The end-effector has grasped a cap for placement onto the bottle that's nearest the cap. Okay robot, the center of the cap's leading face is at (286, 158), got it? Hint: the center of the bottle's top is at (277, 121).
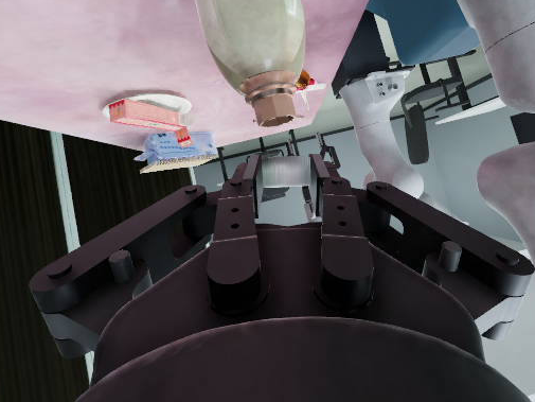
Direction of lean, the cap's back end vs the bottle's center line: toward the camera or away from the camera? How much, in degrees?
Toward, 0.2 degrees
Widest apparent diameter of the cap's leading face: 49 px
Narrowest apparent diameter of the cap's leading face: 5 px
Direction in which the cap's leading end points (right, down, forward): [-0.04, -0.99, 0.10]
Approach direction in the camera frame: [-0.24, -0.97, 0.09]
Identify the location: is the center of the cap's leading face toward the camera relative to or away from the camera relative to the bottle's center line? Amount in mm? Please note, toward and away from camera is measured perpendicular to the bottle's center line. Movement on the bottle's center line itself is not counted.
Unclear from this view: somewhere between 5.0 mm toward and 7.0 mm away. A closer look or another angle would help.
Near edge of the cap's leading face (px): (285, 156)
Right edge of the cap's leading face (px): (310, 157)
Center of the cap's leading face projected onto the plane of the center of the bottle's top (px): (277, 121)
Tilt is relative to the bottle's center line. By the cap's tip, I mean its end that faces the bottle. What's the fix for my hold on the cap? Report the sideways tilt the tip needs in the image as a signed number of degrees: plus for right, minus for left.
-11.5°
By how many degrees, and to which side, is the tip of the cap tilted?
11.5° to the right
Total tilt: 11.5 degrees
